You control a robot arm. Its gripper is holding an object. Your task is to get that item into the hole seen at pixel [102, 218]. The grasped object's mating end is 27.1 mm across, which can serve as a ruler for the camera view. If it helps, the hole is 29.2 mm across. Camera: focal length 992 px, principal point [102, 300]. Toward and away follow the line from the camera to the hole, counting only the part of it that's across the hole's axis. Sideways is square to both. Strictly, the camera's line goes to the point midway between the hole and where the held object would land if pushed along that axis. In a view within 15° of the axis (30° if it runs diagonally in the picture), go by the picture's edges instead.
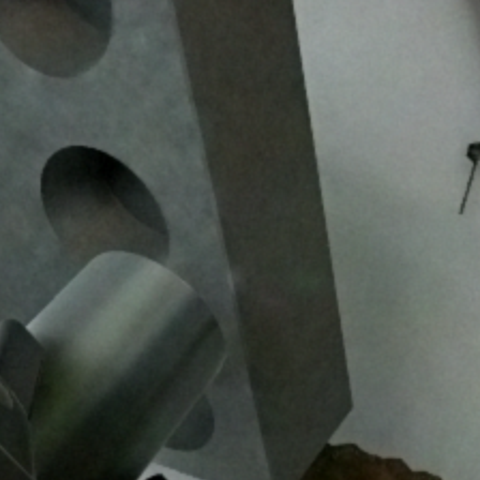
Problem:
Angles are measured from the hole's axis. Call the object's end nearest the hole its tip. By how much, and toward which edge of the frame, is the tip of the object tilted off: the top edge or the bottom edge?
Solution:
4° toward the top edge
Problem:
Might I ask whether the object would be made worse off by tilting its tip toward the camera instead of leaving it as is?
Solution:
Yes
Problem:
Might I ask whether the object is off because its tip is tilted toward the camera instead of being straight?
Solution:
Yes
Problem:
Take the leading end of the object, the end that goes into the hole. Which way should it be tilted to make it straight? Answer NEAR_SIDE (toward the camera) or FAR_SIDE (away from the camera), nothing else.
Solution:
FAR_SIDE
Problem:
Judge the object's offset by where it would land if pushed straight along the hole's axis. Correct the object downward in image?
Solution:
No
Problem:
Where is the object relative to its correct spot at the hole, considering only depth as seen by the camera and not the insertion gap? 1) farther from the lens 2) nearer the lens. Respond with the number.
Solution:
2
